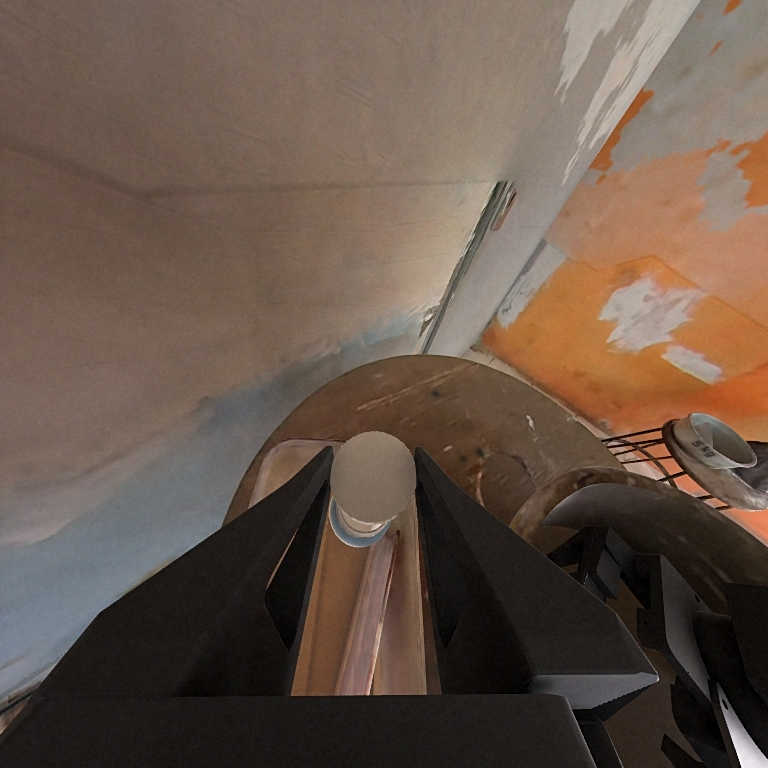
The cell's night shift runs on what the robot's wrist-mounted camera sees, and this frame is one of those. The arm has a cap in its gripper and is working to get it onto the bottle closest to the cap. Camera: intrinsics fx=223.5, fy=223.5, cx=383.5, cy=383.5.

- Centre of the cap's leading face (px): (373, 478)
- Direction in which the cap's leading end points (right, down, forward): [-0.03, 0.57, 0.82]
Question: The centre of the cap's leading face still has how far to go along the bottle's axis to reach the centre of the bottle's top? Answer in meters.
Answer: Can't tell exactly from nearly end-on: roughly 0.024 to 0.041 m. A side view would settle it.
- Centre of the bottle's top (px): (366, 501)
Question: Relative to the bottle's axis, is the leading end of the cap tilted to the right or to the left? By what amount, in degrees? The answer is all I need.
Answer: Right, 7°
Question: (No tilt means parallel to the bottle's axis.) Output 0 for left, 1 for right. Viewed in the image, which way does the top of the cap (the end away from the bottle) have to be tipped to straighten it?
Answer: 1
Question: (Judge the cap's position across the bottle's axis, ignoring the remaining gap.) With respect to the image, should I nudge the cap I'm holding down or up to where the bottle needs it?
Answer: down
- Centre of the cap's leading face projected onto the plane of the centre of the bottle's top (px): (366, 490)
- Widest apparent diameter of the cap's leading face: 85 px
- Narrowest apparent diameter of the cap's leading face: 79 px
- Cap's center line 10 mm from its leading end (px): (373, 473)
